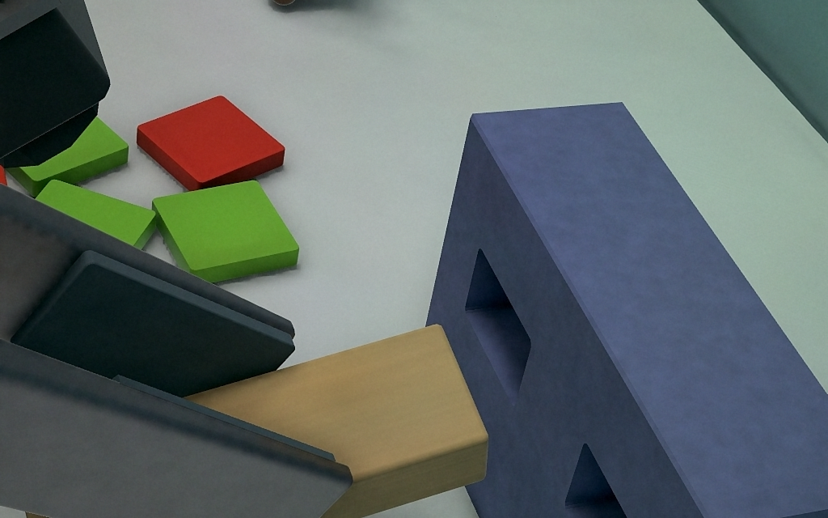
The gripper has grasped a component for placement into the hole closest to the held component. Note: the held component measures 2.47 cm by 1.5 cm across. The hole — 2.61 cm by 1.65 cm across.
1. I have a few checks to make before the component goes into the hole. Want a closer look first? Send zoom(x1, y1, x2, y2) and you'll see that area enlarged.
zoom(230, 8, 740, 518)
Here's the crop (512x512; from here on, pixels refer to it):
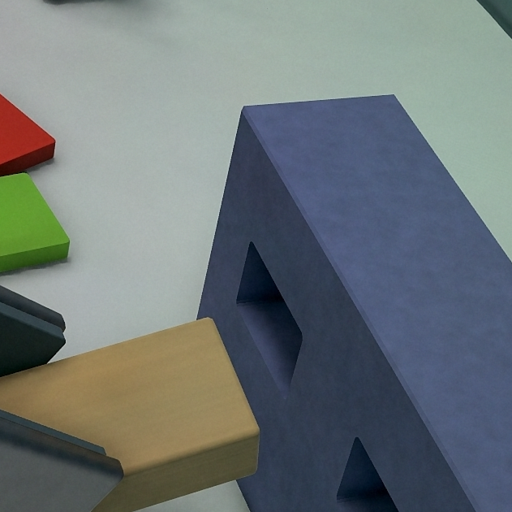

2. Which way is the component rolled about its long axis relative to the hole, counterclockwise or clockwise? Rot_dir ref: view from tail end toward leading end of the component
clockwise

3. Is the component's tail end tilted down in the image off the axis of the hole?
yes

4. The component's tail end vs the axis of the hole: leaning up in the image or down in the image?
down

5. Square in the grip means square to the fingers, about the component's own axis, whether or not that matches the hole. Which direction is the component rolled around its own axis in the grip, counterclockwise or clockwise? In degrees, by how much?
clockwise, 11.1°

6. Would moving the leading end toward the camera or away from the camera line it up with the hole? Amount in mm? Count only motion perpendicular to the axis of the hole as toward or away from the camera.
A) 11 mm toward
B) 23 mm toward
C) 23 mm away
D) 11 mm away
D

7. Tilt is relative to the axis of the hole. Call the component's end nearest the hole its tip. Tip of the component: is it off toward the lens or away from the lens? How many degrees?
Toward the lens, 9.6°

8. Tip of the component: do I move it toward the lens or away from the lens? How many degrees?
Away from the lens, 9.6°
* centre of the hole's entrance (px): (267, 319)
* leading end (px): (235, 393)
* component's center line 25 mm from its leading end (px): (96, 435)
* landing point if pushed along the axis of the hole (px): (301, 384)
